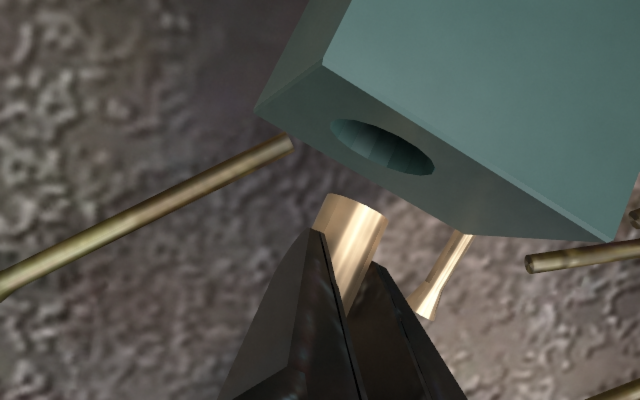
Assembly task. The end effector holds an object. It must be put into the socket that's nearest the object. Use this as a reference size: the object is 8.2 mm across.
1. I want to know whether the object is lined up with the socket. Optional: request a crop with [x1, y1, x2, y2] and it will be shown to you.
[260, 90, 510, 340]
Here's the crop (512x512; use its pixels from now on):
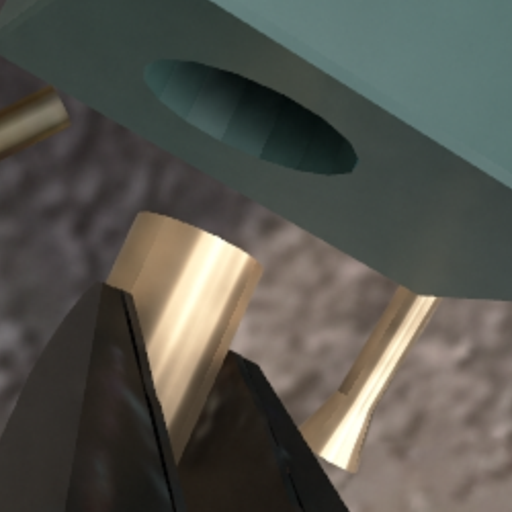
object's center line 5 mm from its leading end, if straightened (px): [165, 317]
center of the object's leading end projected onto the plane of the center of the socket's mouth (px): [250, 133]
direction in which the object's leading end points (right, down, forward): [0.42, -0.90, 0.15]
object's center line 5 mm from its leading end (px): [166, 317]
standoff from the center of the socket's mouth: 7.5 mm
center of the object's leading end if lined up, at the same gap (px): [196, 232]
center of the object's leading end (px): [200, 242]
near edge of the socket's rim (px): [264, 85]
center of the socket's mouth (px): [248, 119]
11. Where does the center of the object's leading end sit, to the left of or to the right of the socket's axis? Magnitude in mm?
0.5 mm right
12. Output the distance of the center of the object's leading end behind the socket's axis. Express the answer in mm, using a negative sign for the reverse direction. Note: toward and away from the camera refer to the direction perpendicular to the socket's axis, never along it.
2.5
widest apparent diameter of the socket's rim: 233 px
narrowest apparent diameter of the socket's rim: 69 px
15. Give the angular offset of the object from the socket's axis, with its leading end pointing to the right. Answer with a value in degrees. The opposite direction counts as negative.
-1
